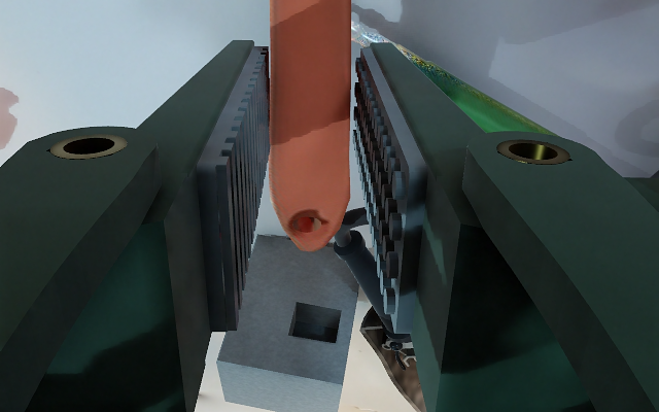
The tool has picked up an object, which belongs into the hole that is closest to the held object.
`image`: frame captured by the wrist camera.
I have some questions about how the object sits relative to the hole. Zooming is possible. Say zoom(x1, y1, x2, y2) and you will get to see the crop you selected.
zoom(110, 70, 420, 380)
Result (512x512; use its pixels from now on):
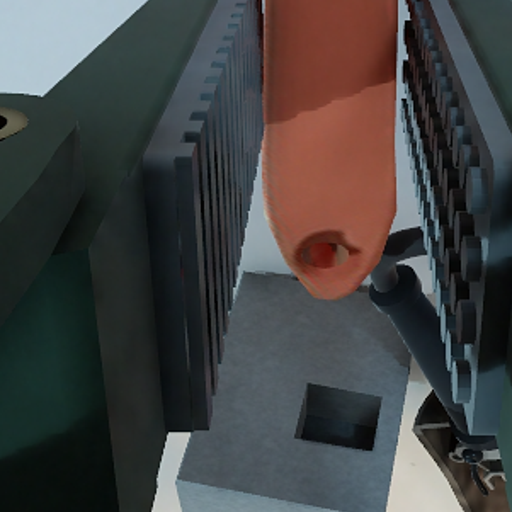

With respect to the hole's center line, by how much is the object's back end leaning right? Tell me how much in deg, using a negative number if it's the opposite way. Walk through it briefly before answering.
Leading end at (328, 270)
50 mm back along its center line: (342, 79)
If it were straight, that would be at (339, 56)
The difference has a component of 4.5 px right
At about 7.31 px/mm, that's 4.5 / 7.31 = 0.6 mm
Its back end leans asin(0.6 / 50) = 1° that way, so its leading end points left
Answer: 1

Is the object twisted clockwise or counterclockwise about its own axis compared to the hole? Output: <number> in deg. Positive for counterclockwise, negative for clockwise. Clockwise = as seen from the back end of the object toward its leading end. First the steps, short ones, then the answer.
Across its leading end, its midline runs from (313, 270) to (344, 270)
Matched to the hole, that would run from (313, 267) to (344, 273)
So it's rolled about 12° counterclockwise
Answer: 12

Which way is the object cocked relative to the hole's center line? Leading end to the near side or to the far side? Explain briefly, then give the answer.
If it were straight, the object would be seen about 36° from end-on
It's seen about 31° from end-on
Its back end leans 36 - 31 = 5° to the near side, so its leading end points to the far side
Answer: far side

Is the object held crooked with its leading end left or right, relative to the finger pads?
left

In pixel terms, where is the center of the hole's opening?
(339, 417)

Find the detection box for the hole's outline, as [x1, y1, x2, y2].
[293, 382, 382, 453]

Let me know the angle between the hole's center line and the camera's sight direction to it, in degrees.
28°

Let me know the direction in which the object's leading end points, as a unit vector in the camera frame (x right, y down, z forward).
[-0.07, 0.56, 0.83]

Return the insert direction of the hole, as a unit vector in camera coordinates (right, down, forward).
[-0.06, 0.63, 0.77]

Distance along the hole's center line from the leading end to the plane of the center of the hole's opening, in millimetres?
55.2 mm

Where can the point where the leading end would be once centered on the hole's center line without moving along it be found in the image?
(350, 271)

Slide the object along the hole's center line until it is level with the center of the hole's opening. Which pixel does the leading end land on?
(321, 416)

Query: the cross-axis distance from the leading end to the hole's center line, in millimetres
3.9 mm
